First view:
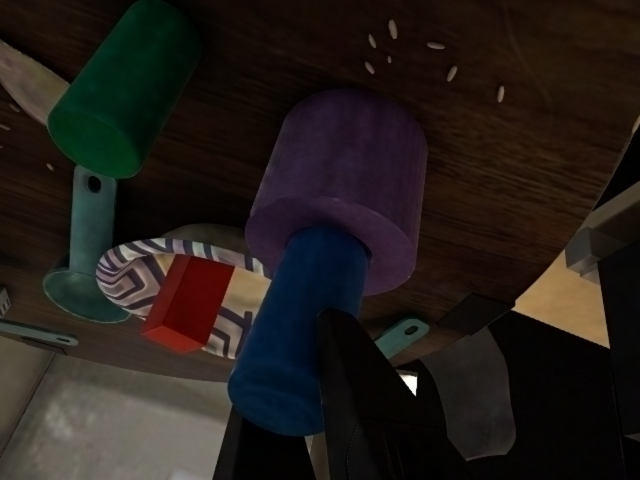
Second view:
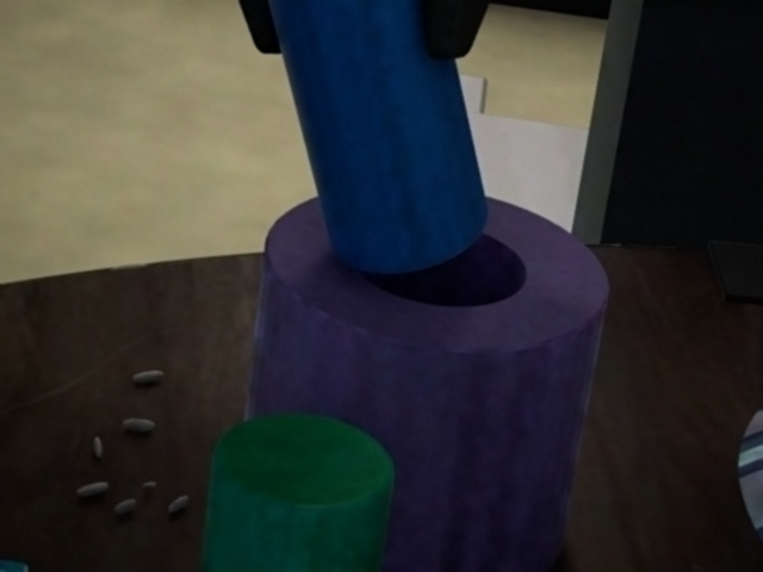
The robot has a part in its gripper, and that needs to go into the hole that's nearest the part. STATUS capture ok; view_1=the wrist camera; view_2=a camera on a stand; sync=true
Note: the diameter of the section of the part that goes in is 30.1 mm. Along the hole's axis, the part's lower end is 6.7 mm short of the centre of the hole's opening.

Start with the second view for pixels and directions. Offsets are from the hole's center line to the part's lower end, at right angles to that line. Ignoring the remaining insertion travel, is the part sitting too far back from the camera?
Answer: No.

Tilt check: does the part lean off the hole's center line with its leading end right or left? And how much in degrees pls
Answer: 18.4 degrees right

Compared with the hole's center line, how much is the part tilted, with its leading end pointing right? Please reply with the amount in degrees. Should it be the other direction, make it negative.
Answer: +18.4

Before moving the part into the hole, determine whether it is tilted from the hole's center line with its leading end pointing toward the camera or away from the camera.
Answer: Away

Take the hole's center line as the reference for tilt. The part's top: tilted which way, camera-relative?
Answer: Toward the camera.
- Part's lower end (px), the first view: x=326, y=260
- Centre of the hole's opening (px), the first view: x=328, y=253
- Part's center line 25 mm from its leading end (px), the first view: x=311, y=308
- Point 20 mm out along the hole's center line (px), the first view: x=317, y=300
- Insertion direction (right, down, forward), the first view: [0.20, -0.80, 0.56]
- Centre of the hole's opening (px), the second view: x=437, y=262
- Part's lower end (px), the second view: x=410, y=229
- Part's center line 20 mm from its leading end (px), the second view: x=387, y=138
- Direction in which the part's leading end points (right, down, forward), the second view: [0.21, 0.81, 0.54]
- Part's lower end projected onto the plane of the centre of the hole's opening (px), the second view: x=405, y=261
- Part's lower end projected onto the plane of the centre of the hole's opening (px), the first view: x=329, y=245

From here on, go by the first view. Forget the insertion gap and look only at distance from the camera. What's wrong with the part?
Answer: Too close to the camera.

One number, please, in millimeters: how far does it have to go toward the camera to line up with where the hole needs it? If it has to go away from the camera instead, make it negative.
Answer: -6 mm

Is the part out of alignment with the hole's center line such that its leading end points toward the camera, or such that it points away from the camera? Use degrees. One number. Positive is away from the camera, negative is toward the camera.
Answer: +19.5

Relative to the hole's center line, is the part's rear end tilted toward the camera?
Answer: Yes
